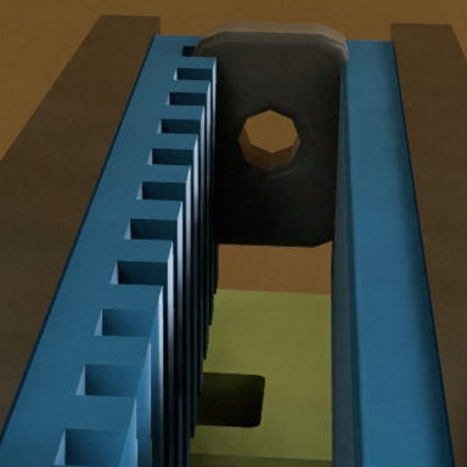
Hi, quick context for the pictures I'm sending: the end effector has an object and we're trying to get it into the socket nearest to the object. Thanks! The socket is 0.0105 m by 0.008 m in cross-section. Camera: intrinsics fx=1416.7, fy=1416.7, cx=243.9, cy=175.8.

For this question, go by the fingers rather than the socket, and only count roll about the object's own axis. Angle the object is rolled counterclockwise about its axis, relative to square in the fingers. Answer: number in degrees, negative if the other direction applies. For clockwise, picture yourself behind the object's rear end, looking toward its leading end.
0
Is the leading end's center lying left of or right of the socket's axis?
right
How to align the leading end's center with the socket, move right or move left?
left
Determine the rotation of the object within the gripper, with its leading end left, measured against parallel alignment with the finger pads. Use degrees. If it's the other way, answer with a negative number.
0
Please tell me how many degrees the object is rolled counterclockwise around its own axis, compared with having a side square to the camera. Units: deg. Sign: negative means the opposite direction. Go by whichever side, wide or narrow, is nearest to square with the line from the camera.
-2
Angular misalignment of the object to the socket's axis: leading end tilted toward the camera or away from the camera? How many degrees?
3 degrees toward
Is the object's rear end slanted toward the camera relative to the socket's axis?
no
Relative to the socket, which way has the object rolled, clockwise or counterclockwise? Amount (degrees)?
0 degrees
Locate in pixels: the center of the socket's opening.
(179, 396)
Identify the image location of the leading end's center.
(268, 234)
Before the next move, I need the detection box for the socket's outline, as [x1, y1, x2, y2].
[84, 367, 266, 428]
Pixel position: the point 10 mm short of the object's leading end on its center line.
(272, 69)
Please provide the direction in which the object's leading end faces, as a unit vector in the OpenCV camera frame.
[-0.02, 0.98, 0.20]
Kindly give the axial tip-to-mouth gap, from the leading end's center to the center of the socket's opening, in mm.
11
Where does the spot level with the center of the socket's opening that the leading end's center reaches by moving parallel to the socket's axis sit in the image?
(262, 397)
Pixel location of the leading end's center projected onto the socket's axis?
(181, 232)
